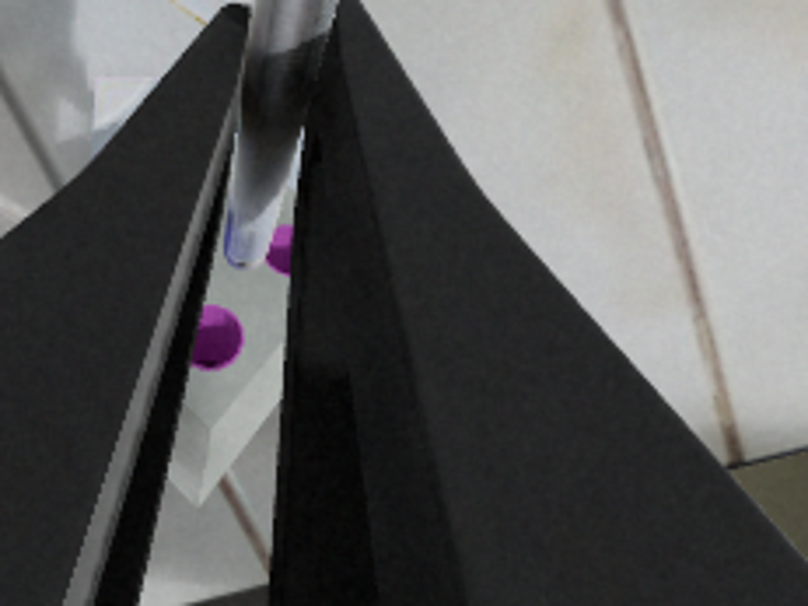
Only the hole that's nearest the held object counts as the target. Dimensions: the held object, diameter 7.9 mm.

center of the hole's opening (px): (210, 336)
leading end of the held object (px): (245, 249)
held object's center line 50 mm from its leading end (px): (278, 81)
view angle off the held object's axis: 21.5 degrees
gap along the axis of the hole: 28.5 mm
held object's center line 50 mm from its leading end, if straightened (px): (286, 20)
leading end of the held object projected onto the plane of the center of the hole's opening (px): (231, 327)
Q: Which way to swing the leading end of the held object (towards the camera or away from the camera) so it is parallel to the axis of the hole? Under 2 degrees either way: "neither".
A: towards
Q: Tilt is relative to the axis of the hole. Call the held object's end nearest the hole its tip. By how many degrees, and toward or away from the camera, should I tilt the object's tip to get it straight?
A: 11.7 degrees, toward the camera.
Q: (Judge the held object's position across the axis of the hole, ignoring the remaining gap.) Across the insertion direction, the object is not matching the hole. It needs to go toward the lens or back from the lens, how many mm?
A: Toward the lens, 2.6 mm.
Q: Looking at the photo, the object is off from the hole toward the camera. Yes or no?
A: No
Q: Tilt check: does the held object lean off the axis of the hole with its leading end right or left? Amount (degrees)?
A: 0.0 degrees
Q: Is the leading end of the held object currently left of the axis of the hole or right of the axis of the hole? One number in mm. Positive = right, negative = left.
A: 3.8
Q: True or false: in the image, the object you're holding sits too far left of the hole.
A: False
